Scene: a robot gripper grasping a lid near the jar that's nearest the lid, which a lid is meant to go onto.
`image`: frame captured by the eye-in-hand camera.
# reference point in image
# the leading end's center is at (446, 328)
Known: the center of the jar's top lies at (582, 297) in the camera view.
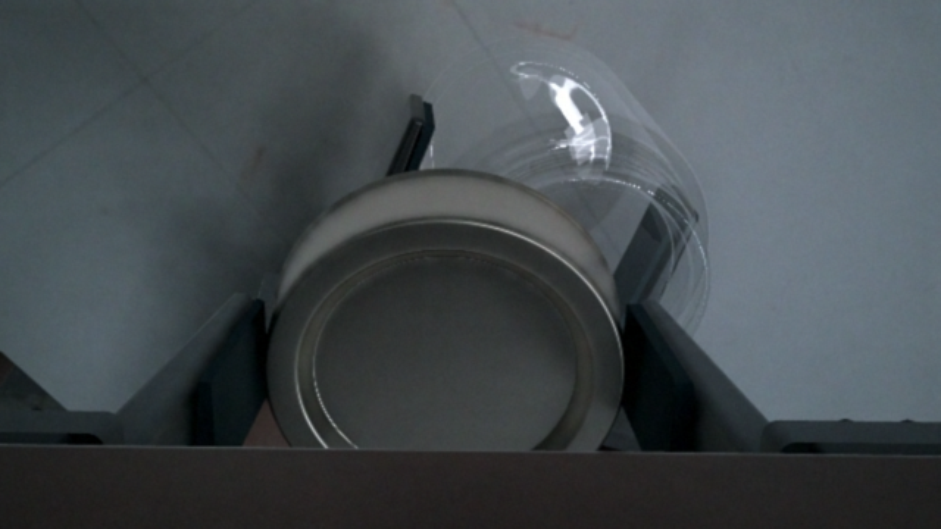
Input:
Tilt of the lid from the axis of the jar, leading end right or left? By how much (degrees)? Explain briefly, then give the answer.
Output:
Leading end at (446, 328)
20 mm back along its center line: (445, 382)
If it were straight, that would be at (452, 382)
The difference has a component of 7.2 px left
At about 5.15 px/mm, that's 7.2 / 5.15 = 1.4 mm
Its tail end leans asin(1.4 / 20) = 4° that way, so its leading end points right
Answer: Right, 4 degrees
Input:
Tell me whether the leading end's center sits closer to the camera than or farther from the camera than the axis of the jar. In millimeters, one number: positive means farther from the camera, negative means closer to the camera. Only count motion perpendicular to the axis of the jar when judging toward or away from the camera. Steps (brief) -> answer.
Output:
Leading end at (446, 328), jar at (582, 297)
Gap along the axis ≈ 12.9 mm
Pushed straight on, it lands at (443, 299)
Its miss has a component of 32.3 px closer to the camera
Scale that way ≈ 3.8 px/mm
Offset = 32.3 / 3.8 = 8.5 mm
Answer: -8.5
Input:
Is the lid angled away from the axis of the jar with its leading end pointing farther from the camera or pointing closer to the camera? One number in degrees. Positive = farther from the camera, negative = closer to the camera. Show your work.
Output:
Leading end at (446, 328)
20 mm back along its center line: (445, 382)
If it were straight, that would be at (452, 382)
The difference has a component of 1.8 px closer to the camera
At about 4.3 px/mm, that's 1.8 / 4.3 = 0.4 mm
Its tail end leans asin(0.4 / 20) = 1° that way, so its leading end points farther from the camera
Answer: +1
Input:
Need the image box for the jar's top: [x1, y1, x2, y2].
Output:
[451, 175, 712, 405]
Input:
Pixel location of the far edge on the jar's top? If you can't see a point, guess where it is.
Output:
(604, 402)
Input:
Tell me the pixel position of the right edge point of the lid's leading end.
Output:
(617, 292)
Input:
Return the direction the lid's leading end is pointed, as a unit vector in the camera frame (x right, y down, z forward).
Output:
[-0.01, -0.45, 0.89]
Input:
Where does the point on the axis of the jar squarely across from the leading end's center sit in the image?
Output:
(593, 326)
